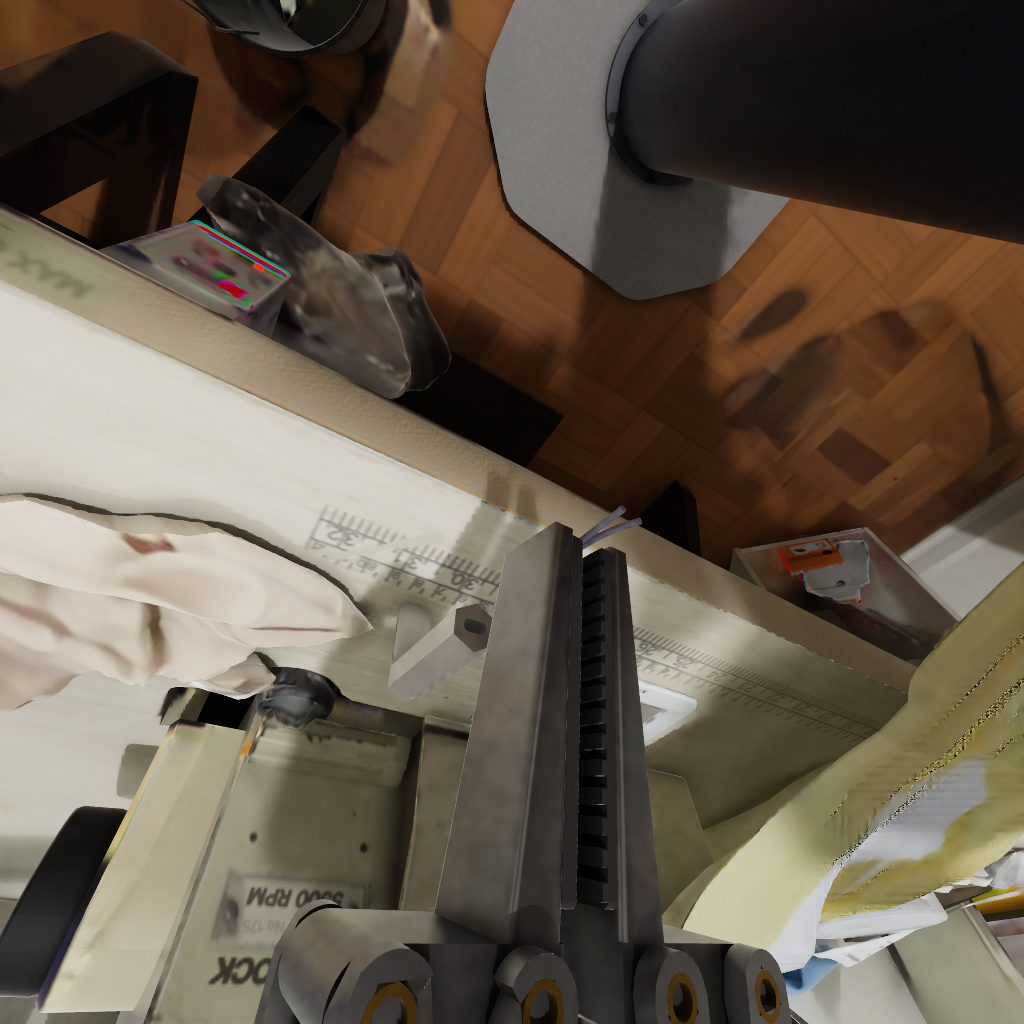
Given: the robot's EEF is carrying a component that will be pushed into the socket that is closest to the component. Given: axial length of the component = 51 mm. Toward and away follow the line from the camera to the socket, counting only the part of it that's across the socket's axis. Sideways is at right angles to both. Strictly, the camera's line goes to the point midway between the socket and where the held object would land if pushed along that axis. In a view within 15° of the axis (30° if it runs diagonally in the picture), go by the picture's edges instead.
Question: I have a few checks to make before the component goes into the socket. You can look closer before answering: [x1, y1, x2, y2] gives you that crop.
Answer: [430, 580, 530, 680]
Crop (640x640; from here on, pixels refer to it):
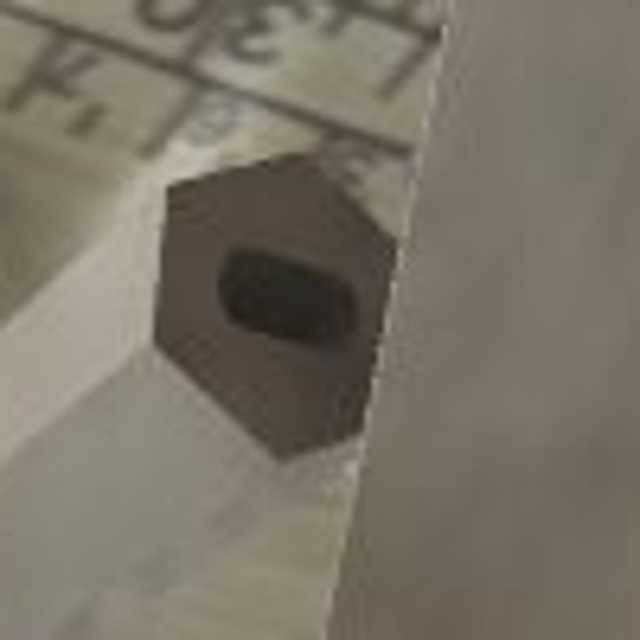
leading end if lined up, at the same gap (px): [455, 170]
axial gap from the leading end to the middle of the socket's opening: 15 mm

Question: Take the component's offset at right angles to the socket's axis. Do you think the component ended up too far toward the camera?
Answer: Yes

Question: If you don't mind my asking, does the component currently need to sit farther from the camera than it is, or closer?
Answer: farther
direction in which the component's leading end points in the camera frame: [-0.54, 0.54, 0.64]
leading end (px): [427, 201]
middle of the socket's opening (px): [290, 300]
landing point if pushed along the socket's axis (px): [261, 330]
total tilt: 1°
